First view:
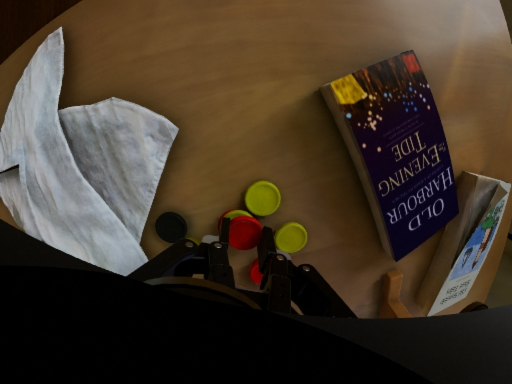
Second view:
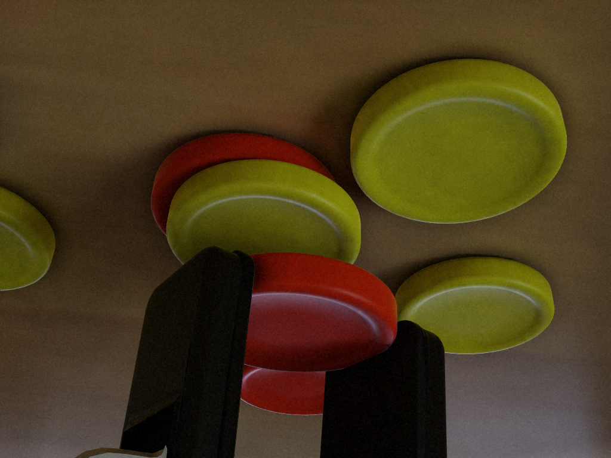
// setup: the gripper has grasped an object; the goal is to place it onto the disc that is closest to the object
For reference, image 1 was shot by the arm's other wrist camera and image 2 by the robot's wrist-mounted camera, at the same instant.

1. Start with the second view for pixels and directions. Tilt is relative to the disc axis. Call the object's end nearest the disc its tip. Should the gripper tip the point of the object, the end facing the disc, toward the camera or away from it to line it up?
Away from it
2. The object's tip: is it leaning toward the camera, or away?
toward
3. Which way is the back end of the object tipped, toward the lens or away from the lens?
Away from the lens
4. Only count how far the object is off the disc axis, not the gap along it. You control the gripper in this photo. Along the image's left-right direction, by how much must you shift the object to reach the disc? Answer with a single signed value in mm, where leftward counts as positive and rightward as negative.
+5.4 mm
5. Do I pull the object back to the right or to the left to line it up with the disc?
left
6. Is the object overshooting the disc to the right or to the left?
right
